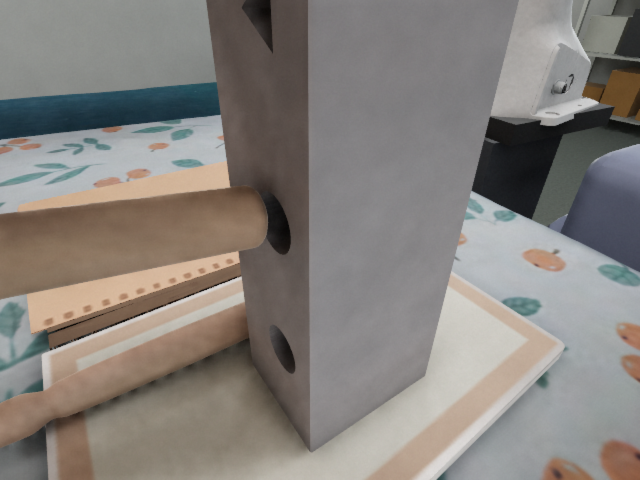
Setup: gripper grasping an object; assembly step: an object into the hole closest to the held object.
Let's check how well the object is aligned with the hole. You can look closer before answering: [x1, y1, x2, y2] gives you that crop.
[10, 40, 400, 430]
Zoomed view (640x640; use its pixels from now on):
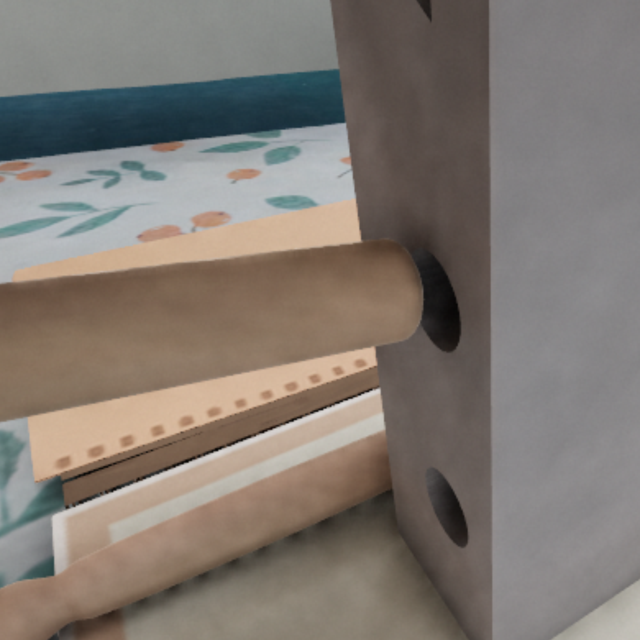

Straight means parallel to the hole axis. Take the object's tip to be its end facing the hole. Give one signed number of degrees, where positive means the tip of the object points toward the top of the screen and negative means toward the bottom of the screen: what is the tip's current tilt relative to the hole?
-7

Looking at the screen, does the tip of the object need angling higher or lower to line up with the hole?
Higher

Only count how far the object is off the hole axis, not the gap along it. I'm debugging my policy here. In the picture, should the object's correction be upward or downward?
Downward

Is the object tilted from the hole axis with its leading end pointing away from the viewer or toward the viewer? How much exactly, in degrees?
1° toward

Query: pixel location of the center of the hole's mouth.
(433, 301)

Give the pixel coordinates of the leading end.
(415, 286)

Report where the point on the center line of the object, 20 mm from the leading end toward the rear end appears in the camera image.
(289, 306)

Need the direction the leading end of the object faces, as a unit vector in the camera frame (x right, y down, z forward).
[0.86, -0.18, 0.48]

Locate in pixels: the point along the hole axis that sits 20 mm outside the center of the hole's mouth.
(313, 338)

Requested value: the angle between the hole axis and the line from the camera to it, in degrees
67

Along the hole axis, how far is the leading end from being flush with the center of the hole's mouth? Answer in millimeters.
1.7 mm

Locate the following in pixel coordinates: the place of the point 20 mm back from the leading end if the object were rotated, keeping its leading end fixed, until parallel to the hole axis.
(293, 322)

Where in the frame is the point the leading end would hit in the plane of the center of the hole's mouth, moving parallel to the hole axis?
(425, 283)

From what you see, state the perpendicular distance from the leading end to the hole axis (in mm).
3.2
